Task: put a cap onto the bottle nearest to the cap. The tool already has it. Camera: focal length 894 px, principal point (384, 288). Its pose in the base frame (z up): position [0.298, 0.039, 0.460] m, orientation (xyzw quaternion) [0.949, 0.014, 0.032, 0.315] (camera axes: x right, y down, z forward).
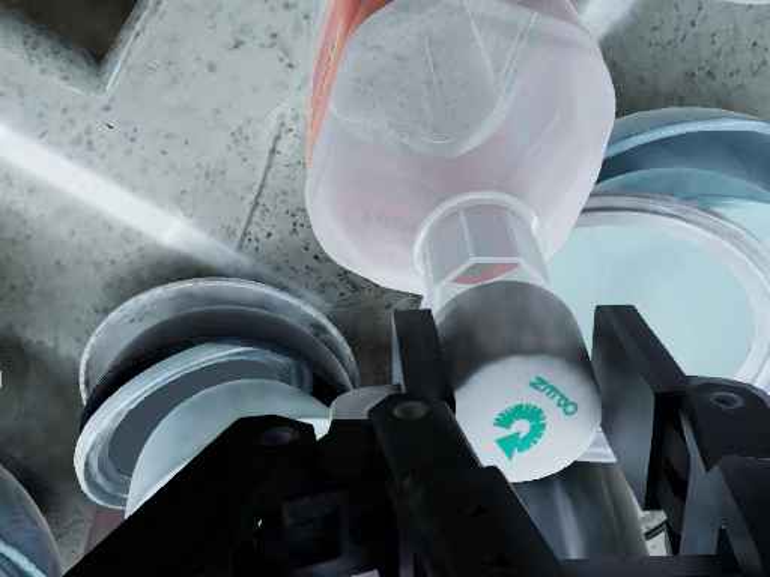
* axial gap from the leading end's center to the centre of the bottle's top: 20.4 mm

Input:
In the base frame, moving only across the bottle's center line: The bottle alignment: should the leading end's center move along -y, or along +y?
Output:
-y

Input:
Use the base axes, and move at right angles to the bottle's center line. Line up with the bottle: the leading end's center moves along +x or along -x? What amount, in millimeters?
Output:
1.6 mm +x
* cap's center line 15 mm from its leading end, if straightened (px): (512, 402)
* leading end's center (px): (500, 350)
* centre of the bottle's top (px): (490, 305)

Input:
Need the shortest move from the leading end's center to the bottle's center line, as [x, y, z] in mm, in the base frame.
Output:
[1.6, -4.1, 0.0]

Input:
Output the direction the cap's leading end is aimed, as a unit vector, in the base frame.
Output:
[0.02, -0.14, -0.99]

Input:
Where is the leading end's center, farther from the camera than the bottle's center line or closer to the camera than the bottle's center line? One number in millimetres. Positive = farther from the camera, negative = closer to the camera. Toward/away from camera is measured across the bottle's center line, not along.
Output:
-4.4

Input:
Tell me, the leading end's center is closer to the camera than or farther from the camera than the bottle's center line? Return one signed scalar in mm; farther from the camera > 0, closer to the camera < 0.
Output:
-4.4

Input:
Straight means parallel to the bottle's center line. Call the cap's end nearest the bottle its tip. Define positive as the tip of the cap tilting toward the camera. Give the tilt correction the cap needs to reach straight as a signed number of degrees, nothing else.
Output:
7.8
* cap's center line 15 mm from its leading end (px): (512, 394)

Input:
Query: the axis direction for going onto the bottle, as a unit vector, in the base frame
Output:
[0.00, 0.00, -1.00]
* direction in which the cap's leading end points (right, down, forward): [-0.04, -0.48, 0.87]
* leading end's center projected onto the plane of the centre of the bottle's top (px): (485, 290)
